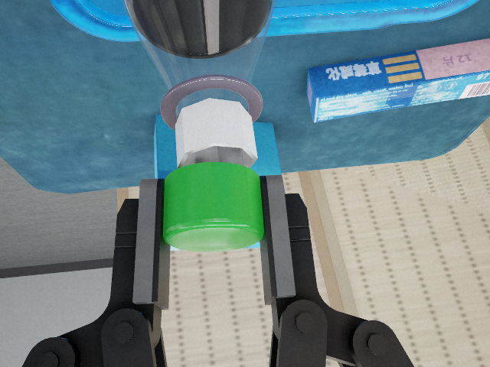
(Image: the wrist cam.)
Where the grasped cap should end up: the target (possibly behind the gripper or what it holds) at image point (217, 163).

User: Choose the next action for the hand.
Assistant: Tilt the grasped cap's tail end 3° right, pivoting on its leading end. Shift the grasped cap 2 mm right and 5 mm toward the camera. Then push it straight on.

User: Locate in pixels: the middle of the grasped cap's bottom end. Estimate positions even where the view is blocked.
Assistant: (212, 183)

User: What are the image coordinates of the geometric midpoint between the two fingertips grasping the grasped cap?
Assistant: (213, 205)

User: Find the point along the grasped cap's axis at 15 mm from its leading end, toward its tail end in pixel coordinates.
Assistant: (214, 228)

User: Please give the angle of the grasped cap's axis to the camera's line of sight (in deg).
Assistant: 66°

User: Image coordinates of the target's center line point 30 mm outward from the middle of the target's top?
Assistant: (227, 256)

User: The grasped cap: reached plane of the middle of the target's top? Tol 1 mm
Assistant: No

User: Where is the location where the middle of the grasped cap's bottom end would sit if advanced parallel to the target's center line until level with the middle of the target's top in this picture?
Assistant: (211, 171)

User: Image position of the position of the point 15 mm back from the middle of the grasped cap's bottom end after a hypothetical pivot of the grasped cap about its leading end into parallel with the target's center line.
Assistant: (216, 227)
